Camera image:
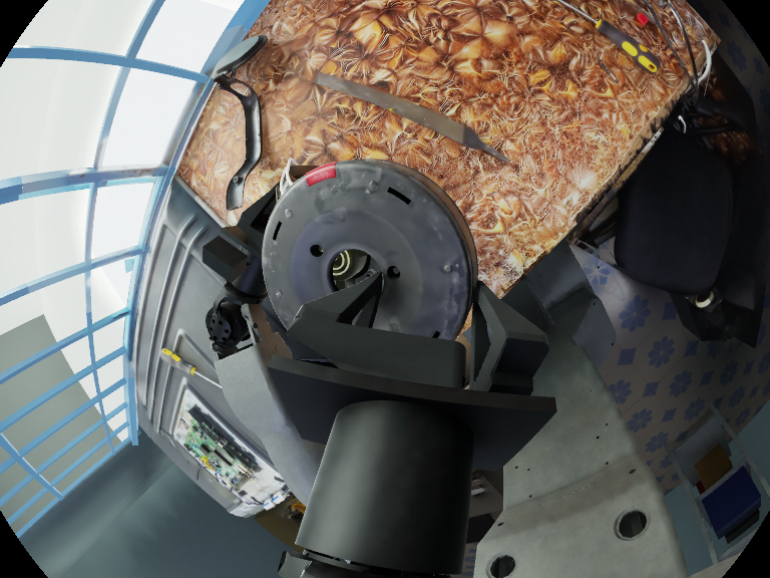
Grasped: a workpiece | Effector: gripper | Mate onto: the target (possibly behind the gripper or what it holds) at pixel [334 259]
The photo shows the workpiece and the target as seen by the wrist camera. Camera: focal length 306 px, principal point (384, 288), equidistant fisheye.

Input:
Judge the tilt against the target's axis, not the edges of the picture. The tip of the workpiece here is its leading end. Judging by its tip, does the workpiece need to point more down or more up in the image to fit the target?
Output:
down
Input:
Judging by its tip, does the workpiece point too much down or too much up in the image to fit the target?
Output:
up
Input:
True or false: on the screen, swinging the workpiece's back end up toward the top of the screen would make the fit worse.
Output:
False
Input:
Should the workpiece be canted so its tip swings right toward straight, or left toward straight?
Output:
Left
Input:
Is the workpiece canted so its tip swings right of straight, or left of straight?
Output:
Right
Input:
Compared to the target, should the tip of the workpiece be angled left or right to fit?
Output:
Left.
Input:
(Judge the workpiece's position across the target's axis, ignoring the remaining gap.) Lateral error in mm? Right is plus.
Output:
31 mm
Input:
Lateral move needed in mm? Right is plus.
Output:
-31 mm
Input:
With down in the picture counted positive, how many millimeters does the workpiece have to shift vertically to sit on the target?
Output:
-3 mm
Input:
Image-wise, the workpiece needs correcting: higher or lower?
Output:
Higher
